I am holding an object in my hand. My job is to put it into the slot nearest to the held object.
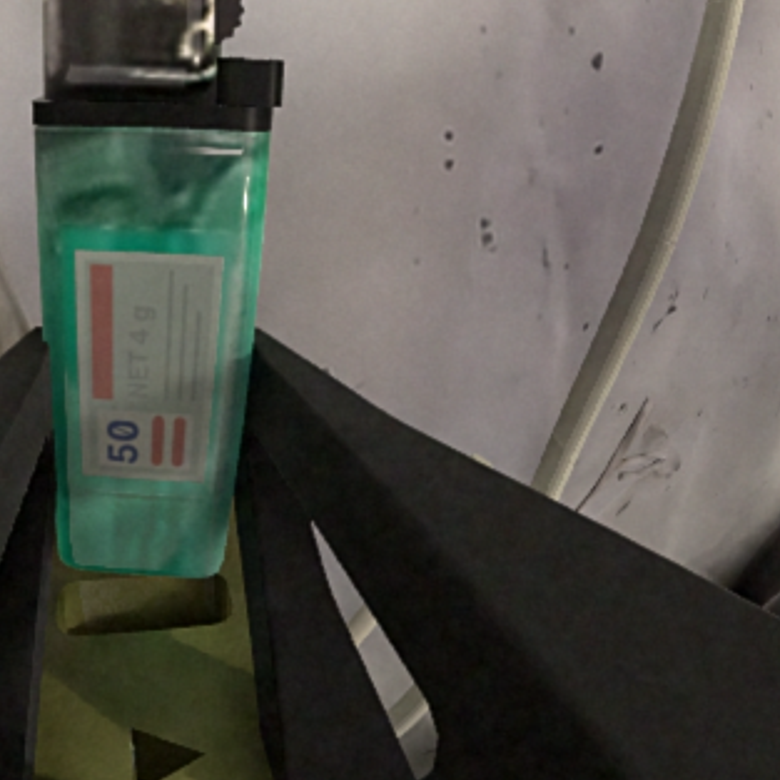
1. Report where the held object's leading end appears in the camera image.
(141, 551)
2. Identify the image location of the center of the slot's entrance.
(143, 603)
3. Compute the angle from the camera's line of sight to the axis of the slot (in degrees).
44°
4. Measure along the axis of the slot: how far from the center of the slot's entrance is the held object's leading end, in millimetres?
5 mm
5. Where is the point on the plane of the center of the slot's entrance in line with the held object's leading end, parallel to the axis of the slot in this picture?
(142, 573)
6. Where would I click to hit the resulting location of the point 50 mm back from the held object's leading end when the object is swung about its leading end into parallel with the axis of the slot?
(117, 229)
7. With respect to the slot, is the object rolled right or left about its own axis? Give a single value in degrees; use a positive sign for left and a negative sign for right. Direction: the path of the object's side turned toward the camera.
8
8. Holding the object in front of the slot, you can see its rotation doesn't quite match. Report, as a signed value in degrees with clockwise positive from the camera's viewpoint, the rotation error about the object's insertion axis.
+8 degrees
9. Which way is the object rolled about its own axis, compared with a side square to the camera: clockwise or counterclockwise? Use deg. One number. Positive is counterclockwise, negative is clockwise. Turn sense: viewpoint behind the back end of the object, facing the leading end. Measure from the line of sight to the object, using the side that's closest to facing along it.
-3
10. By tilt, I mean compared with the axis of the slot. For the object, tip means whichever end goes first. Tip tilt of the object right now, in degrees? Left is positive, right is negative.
+4°
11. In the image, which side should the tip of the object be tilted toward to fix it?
Right
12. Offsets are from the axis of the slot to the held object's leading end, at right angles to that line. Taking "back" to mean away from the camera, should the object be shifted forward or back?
forward
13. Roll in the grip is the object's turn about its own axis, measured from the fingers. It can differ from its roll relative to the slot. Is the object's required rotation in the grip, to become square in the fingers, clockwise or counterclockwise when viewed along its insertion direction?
Counterclockwise
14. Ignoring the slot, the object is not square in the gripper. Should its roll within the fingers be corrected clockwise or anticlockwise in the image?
Anticlockwise
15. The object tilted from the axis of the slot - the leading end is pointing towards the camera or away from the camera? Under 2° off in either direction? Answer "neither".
Away
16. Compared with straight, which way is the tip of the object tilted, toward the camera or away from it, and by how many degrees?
Away from the camera, 6°
